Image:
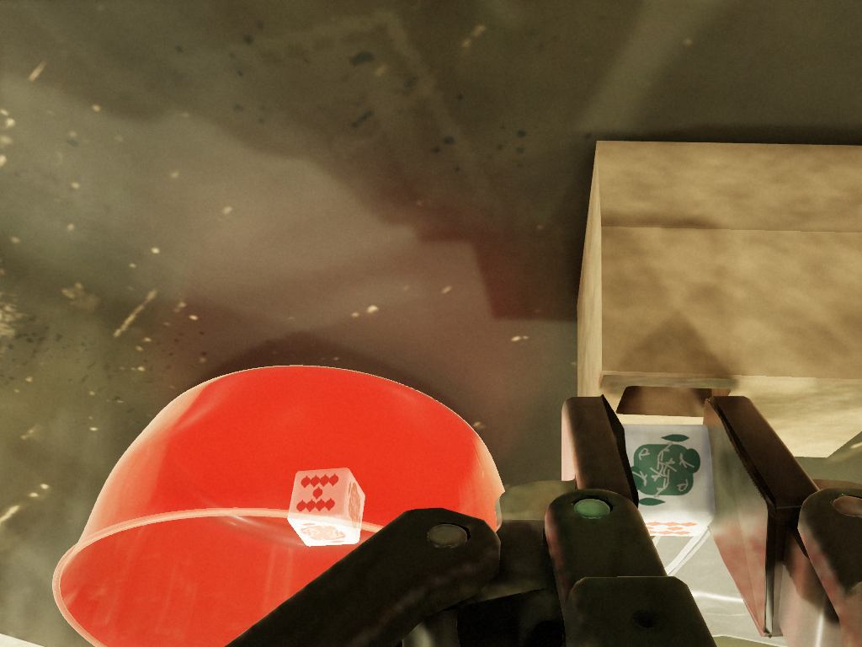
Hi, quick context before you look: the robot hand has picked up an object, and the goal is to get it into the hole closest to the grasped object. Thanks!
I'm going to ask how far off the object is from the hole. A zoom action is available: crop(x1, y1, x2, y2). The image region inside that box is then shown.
crop(580, 320, 820, 560)
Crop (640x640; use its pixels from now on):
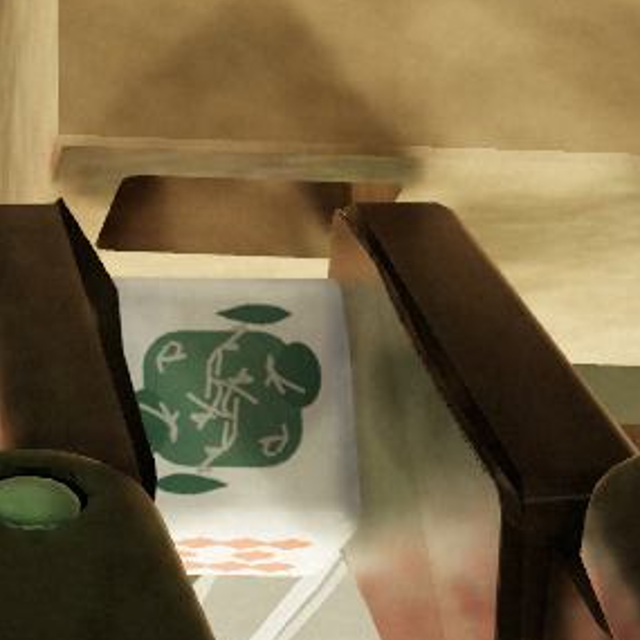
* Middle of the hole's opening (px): (242, 219)
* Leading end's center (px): (200, 307)
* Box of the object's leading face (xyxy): [66, 271, 348, 340]
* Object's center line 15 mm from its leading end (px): (212, 541)
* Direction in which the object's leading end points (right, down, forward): [0.03, -0.93, 0.37]
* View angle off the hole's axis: 73.5°
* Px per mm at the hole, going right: 15.6
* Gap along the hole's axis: 6.6 mm
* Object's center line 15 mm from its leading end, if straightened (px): (206, 541)
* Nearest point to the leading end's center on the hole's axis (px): (245, 317)
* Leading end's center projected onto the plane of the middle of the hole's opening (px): (198, 208)
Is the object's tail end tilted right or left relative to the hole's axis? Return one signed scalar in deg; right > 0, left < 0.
+1.4
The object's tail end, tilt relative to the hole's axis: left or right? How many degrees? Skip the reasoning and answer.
Right, 1.4°
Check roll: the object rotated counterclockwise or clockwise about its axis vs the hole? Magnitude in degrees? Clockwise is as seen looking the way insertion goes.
Counterclockwise, 2.3°
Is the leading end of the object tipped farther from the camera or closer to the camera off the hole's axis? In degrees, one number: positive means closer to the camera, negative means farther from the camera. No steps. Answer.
-0.7
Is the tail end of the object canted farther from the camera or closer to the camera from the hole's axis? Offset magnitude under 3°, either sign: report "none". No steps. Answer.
none
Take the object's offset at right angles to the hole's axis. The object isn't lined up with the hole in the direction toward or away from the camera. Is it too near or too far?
Too near
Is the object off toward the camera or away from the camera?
toward the camera
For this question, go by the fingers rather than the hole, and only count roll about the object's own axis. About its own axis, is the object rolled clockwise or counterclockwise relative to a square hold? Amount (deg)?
Counterclockwise, 3.7°
